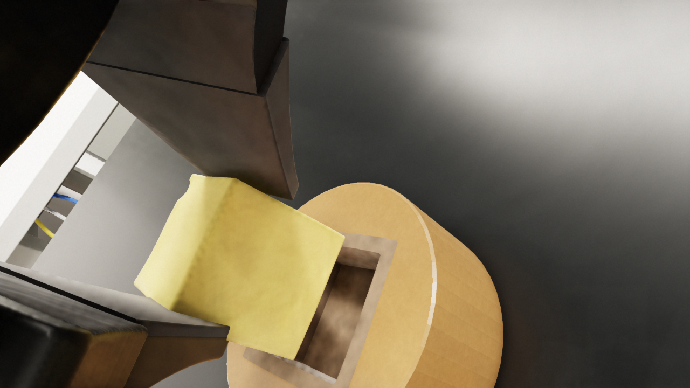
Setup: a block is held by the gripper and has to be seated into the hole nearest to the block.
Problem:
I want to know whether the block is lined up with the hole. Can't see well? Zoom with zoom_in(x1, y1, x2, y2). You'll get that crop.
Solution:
zoom_in(110, 48, 450, 388)
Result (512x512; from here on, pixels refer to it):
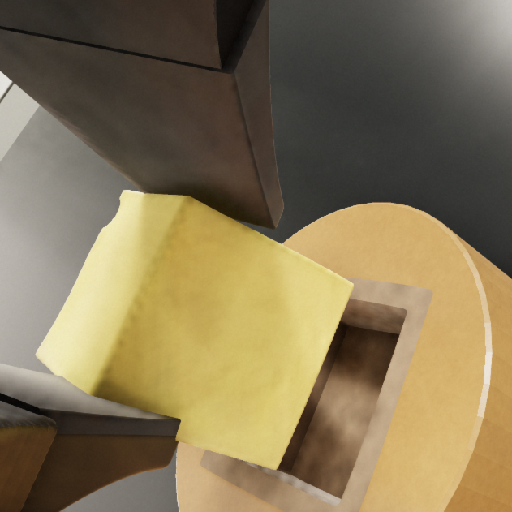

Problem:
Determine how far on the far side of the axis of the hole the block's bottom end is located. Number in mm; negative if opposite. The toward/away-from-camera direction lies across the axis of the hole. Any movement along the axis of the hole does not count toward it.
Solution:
+1

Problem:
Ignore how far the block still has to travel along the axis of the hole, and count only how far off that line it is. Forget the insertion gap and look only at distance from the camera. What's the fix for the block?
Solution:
Move it toward the camera.

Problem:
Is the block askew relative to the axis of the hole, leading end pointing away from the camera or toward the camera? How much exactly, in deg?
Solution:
toward, 6°

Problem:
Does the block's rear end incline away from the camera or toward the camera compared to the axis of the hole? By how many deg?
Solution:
away, 6°

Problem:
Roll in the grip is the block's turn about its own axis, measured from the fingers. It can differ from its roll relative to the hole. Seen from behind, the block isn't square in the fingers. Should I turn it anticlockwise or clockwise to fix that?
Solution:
anticlockwise

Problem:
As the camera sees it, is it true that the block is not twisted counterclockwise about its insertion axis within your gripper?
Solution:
Yes

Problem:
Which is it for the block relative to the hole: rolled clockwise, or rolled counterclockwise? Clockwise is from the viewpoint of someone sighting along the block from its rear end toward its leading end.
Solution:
clockwise

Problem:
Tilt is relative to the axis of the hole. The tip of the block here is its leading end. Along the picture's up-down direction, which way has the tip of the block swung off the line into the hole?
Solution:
Upward

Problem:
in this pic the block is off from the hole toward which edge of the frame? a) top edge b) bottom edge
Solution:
a
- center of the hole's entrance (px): (309, 383)
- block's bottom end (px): (271, 354)
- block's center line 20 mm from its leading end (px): (180, 315)
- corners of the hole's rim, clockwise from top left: (286, 289), (410, 307), (339, 508), (219, 451)
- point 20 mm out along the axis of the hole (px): (232, 347)
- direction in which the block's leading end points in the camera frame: [0.72, 0.44, 0.53]
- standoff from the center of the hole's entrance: 11 mm
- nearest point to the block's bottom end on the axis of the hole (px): (270, 365)
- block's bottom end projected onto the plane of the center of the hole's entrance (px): (309, 373)
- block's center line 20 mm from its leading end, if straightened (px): (187, 313)
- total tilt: 6°
